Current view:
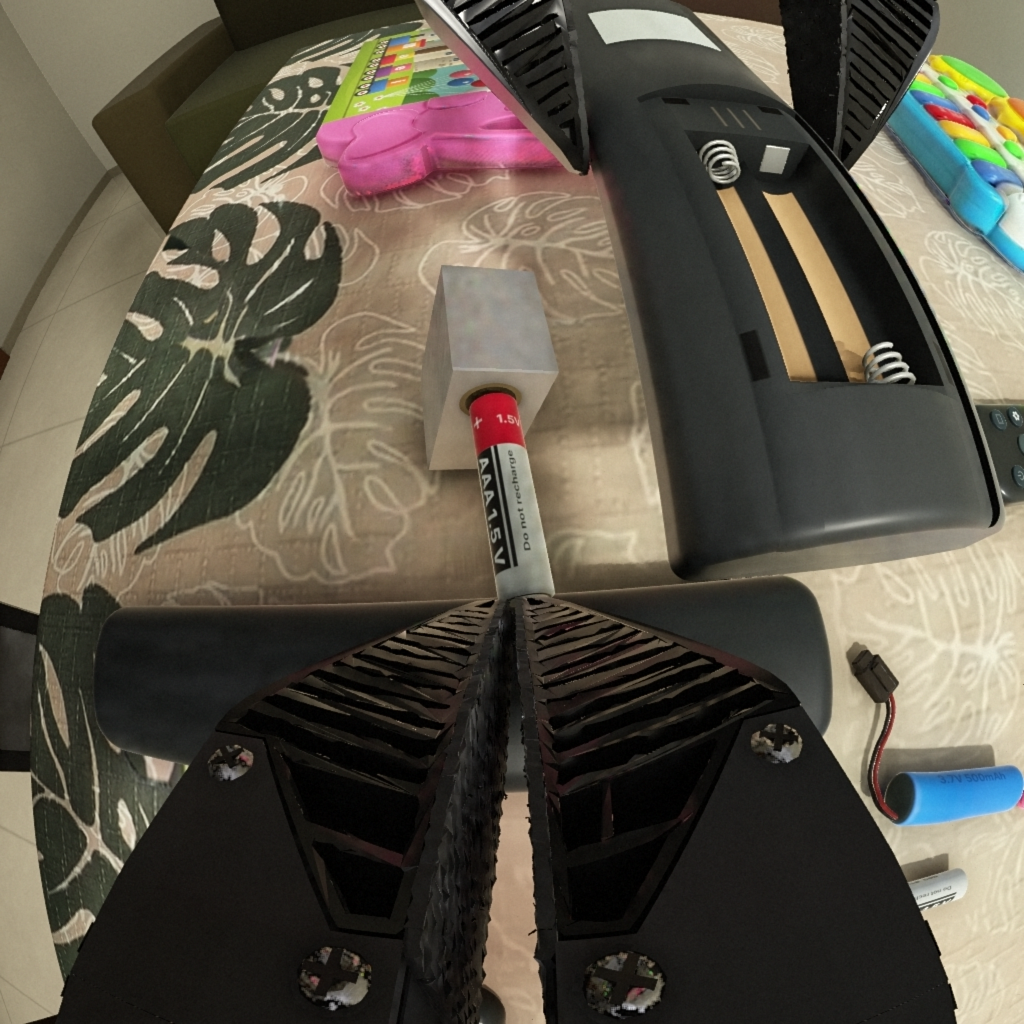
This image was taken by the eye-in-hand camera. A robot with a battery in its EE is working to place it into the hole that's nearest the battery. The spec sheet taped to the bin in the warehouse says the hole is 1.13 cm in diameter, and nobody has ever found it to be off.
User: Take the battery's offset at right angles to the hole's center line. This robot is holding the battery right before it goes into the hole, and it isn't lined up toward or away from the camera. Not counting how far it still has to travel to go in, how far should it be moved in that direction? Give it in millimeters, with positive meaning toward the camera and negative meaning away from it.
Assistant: -2 mm

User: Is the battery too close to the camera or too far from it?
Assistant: Too close

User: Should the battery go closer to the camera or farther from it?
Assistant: Farther

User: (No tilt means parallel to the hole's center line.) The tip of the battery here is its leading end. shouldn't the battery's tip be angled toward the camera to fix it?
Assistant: yes
